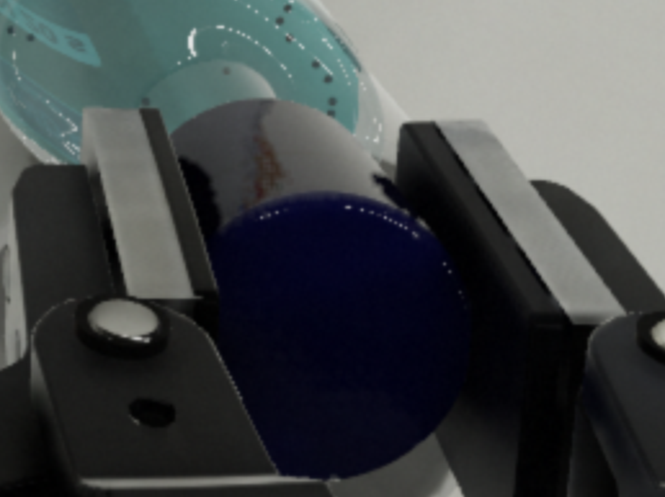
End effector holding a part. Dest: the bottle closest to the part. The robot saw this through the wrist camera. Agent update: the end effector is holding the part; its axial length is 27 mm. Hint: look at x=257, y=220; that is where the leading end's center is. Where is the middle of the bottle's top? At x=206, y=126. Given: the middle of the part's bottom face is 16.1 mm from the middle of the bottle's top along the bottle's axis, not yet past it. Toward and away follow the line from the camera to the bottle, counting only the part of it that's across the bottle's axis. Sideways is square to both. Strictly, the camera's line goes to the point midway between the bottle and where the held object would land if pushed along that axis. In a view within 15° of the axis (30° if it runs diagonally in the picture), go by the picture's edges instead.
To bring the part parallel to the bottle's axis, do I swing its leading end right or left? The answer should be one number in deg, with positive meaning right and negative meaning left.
-1
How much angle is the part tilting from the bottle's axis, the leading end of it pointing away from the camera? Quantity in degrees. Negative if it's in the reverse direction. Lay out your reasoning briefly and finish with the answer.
If it were straight, the part would be seen about 42° from end-on
It's seen about 24° from end-on
Its back end leans 42 - 24 = 18° toward the camera, so its leading end points away from the camera
So: 18
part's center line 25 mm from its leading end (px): x=317, y=335
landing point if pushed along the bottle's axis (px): x=202, y=125
